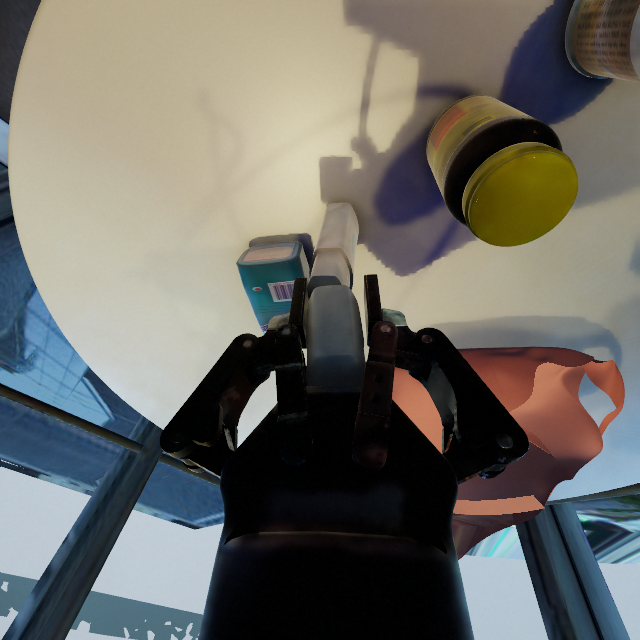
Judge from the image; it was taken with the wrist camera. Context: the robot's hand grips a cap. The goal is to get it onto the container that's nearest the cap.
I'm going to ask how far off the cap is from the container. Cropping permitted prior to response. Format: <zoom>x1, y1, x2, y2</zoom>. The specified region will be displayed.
<zoom>250, 240, 460, 450</zoom>
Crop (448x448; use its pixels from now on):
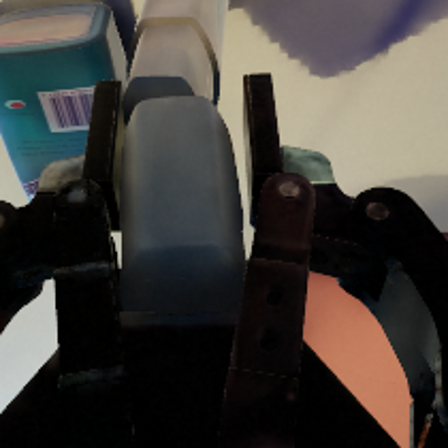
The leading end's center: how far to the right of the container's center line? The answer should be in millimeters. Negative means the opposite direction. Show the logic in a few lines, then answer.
Leading end at (178, 160), container at (163, 135)
Gap along the axis ≈ 12.5 mm
Pushed straight on, it lands at (183, 130)
Its miss has a component of 18.2 px to the right
Scale that way ≈ 3.59 px/mm
Offset = 18.2 / 3.59 = 5.1 mm
Final answer: +5.1
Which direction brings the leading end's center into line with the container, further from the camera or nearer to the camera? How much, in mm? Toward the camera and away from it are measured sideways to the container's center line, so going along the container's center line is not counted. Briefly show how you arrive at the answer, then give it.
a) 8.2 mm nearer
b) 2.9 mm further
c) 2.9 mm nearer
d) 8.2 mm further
Leading end at (178, 160), container at (163, 135)
Gap along the axis ≈ 12.5 mm
Pushed straight on, it lands at (183, 130)
Its miss has a component of 8.0 px nearer to the camera
Scale that way ≈ 2.75 px/mm
Offset = 8.0 / 2.75 = 2.9 mm
Final answer: b
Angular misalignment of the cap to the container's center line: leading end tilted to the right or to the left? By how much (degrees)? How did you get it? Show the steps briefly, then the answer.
Leading end at (178, 160)
30 mm back along its center line: (183, 255)
If it were straight, that would be at (164, 247)
The difference has a component of 19.7 px to the right
At about 4.34 px/mm, that's 19.7 / 4.34 = 4.5 mm
Its back end leans asin(4.5 / 30) = 9° that way, so its leading end points to the left
Final answer: left, 9 degrees
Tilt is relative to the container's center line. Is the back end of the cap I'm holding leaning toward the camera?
No.
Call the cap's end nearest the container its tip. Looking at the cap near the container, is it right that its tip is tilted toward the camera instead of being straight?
Yes
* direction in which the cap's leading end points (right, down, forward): [-0.01, -0.75, 0.67]
